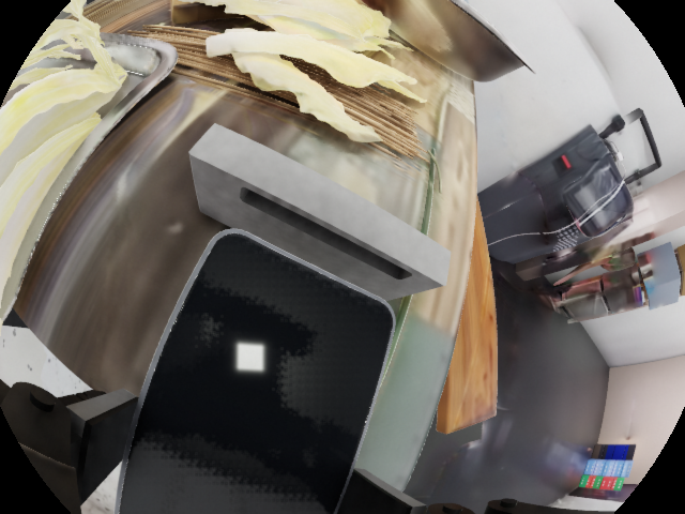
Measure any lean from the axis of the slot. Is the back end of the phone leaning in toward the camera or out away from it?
toward
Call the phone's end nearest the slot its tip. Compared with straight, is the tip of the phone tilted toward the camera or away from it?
The tip is tilted 4.1° away from the camera.
